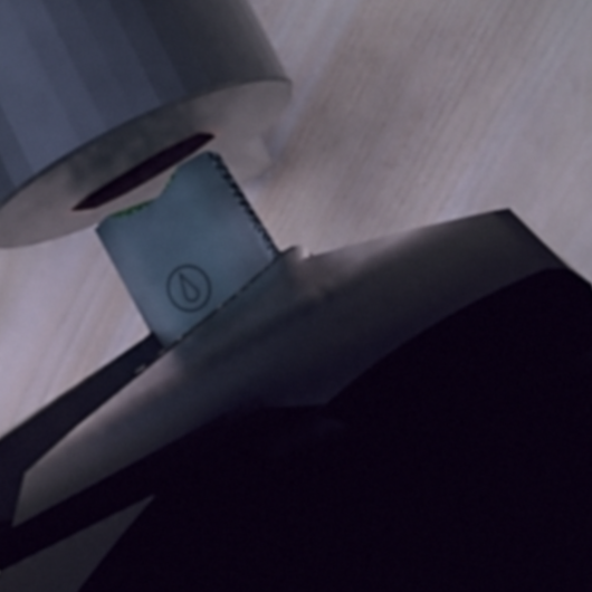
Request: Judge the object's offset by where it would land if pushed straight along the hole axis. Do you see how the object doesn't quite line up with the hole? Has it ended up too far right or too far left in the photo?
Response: It's ended up too far right.
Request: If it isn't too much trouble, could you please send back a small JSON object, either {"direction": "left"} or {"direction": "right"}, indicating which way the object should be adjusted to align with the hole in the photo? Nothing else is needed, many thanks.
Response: {"direction": "left"}
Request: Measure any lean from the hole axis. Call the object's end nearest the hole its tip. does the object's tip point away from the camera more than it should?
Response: yes
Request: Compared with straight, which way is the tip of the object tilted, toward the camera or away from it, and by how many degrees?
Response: Away from the camera, 4°
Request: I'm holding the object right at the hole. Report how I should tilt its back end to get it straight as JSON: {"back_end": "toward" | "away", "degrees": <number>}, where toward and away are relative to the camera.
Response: {"back_end": "away", "degrees": 4}
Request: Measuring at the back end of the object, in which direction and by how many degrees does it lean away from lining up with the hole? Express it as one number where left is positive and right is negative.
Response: -3°
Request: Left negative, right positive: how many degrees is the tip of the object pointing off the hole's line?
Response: -3°
